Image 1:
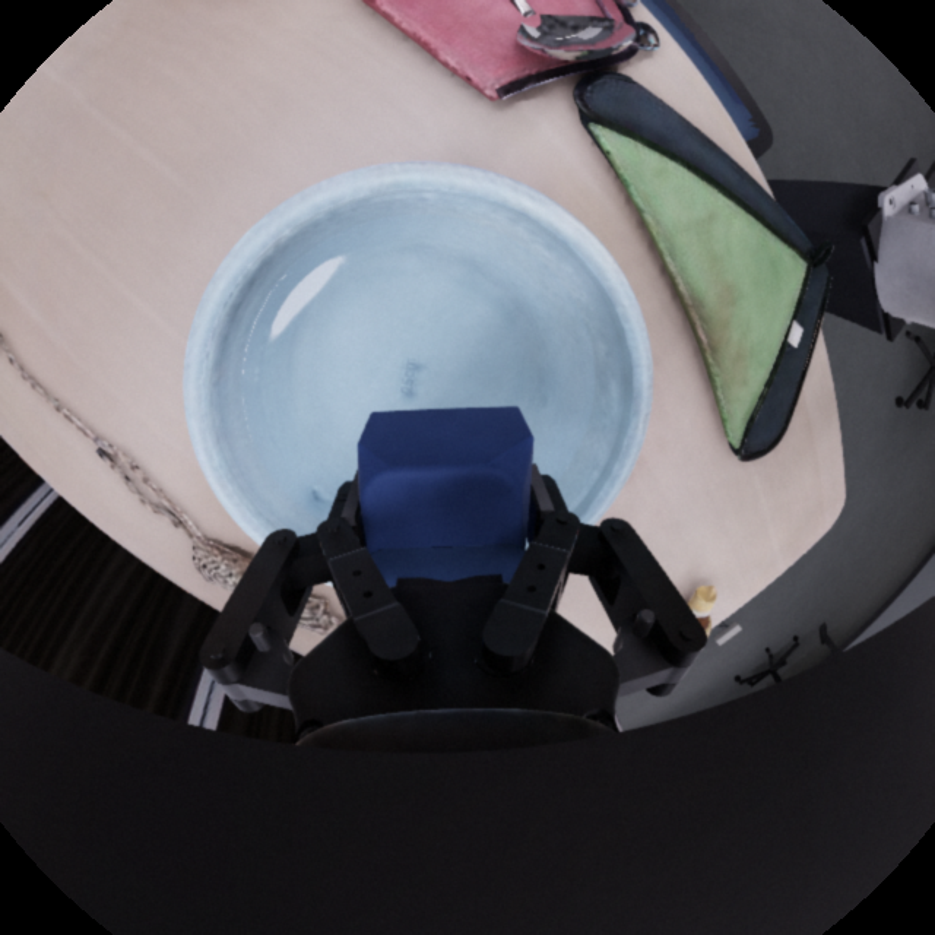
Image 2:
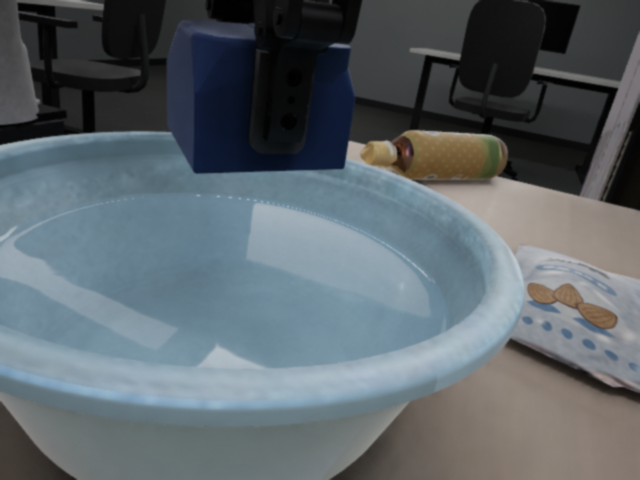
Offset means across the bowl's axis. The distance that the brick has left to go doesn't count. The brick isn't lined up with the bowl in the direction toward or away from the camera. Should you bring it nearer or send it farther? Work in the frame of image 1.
Nearer
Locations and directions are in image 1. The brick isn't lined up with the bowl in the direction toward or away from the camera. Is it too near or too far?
Too far
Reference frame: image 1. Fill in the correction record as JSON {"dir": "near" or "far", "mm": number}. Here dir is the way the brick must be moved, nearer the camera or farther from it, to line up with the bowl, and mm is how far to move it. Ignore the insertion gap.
{"dir": "near", "mm": 11.2}
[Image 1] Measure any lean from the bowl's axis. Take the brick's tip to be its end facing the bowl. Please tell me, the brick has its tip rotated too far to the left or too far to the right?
Too far to the right.
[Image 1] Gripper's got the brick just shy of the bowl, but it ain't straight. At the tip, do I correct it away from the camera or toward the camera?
Toward
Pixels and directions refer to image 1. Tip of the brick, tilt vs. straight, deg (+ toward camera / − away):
-3°
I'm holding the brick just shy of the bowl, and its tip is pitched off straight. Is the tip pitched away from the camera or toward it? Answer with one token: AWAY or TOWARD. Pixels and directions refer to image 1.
AWAY
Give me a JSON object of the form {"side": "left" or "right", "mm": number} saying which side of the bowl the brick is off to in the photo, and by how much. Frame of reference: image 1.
{"side": "right", "mm": 12.3}
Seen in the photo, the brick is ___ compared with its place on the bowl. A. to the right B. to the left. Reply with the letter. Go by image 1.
A
